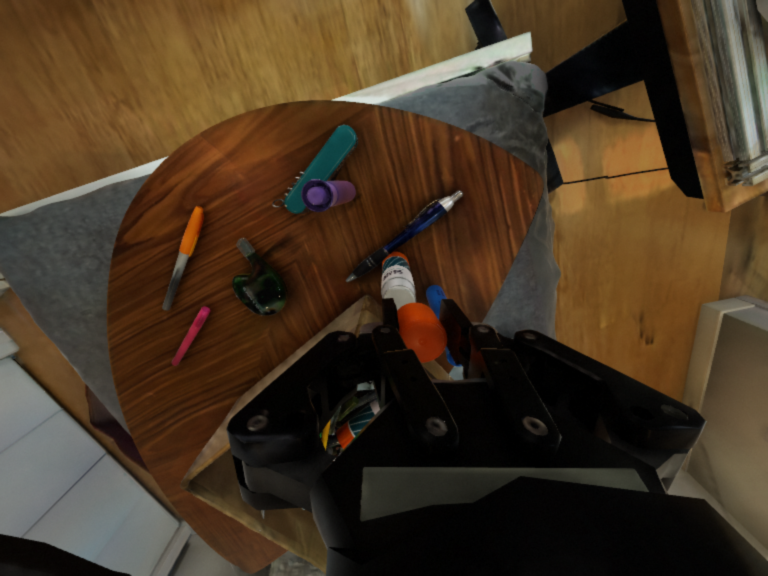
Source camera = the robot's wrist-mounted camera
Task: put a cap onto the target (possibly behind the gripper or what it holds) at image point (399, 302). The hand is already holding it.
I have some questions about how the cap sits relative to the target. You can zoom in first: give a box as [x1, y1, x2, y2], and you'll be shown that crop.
[360, 250, 460, 350]
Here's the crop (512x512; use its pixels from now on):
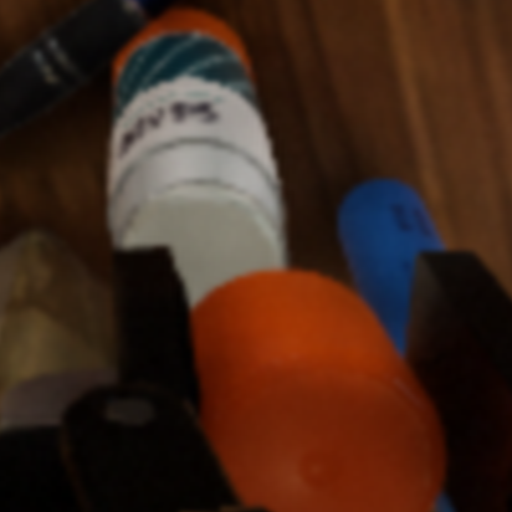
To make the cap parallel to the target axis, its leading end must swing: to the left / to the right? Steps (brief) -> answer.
Leading end at (278, 373)
20 mm back along its center line: (306, 447)
If it were straight, that would be at (293, 461)
The difference has a component of 15.0 px to the right
At about 9.27 px/mm, that's 15.0 / 9.27 = 1.6 mm
Its back end leans asin(1.6 / 20) = 5° that way, so its leading end points to the left
=> right
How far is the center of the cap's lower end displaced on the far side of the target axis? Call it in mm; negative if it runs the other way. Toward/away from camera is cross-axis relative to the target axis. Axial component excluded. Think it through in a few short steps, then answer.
Leading end at (278, 373), target at (202, 268)
Gap along the axis ≈ 29.2 mm
Pushed straight on, it lands at (261, 275)
Its miss has a component of 13.9 px further from the camera
Scale that way ≈ 6.5 px/mm
Offset = 13.9 / 6.5 = 2.1 mm
=> 2.1
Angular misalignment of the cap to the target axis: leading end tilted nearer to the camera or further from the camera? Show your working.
Leading end at (278, 373)
20 mm back along its center line: (306, 447)
If it were straight, that would be at (293, 461)
The difference has a component of 11.2 px nearer to the camera
At about 8.0 px/mm, that's 11.2 / 8.0 = 1.4 mm
Its back end leans asin(1.4 / 20) = 4° that way, so its leading end points further from the camera
=> further
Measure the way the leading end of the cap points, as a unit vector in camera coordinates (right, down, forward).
[-0.05, -0.28, 0.96]
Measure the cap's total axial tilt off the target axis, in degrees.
6
